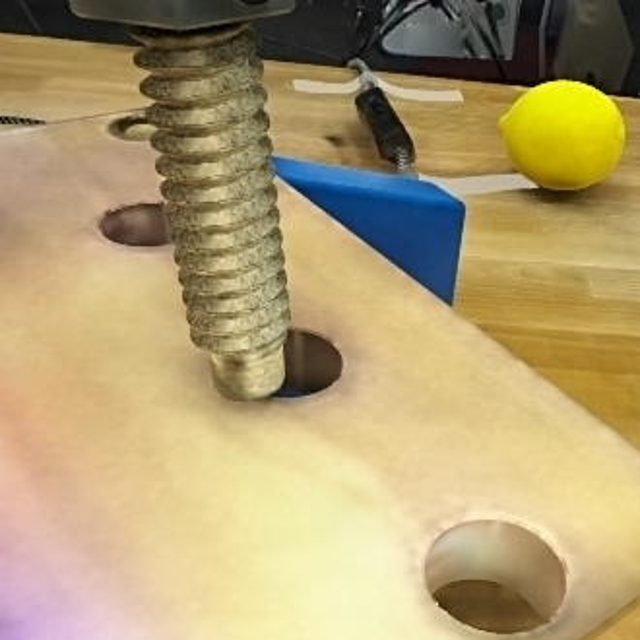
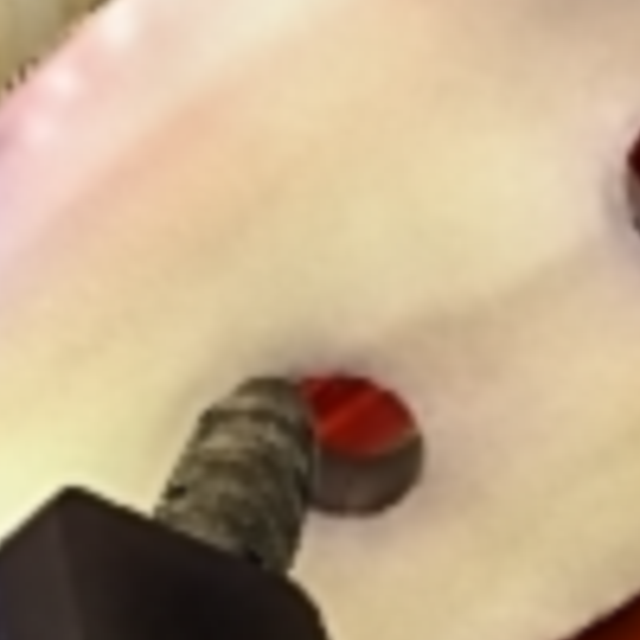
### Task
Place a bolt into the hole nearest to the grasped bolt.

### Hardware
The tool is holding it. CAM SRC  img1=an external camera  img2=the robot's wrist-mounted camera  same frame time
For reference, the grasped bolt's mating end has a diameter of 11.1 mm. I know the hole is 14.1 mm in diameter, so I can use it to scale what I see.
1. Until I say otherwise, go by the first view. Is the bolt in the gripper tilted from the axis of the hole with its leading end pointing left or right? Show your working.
Leading end at x=250, y=383
30 mm back along its center line: x=210, y=133
If it were straight, that would be at x=234, y=138
The difference has a component of 25.0 px left
At about 10.78 px/mm, that's 25.0 / 10.78 = 2.3 mm
Its tail end leans asin(2.3 / 30) = 4° that way, so its leading end points right
Answer: right
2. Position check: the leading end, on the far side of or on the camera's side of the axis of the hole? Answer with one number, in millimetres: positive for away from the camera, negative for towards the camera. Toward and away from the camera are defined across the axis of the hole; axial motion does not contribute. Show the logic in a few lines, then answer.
The first view: leading end at x=250, y=383, hole at x=286, y=360
The second view: leading end at x=271, y=416, hole at x=343, y=448
Let g be the gap along the axis, d the offset away from the first view's camera, and s the offset to the right in the first view
s ≈ -4.5 mm
In the first view it looks -2.7 mm out along the axis: 0.79 g + 0.61 d + 0.02 s = -2.7
In the second view it looks -6.9 mm across the axis (right is positive): 0.88 d + 0.47 s = -6.9
Solving: g = 0.9 mm, d = -5.4 mm
Answer: -5.4
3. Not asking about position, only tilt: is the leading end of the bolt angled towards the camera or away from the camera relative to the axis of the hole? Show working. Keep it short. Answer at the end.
Leading end at x=250, y=383
30 mm back along its center line: x=210, y=133
If it were straight, that would be at x=234, y=138
The difference has a component of 5.3 px away from the camera
At about 4.24 px/mm, that's 5.3 / 4.24 = 1.2 mm
Its tail end leans asin(1.2 / 30) = 2° that way, so its leading end points towards the camera
Answer: towards
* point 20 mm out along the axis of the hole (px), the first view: x=283, y=215
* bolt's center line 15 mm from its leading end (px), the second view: x=238, y=497
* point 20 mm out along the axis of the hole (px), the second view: x=304, y=583
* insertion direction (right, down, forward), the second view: [0.22, -0.31, 0.92]
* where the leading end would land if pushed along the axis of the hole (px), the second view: x=272, y=411
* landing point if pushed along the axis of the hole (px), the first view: x=250, y=388
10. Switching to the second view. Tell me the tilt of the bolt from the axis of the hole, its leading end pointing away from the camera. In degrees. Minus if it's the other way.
+5
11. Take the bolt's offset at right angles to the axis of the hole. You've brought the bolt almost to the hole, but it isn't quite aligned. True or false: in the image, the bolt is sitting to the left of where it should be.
True
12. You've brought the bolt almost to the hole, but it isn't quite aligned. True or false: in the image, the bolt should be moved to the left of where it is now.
False
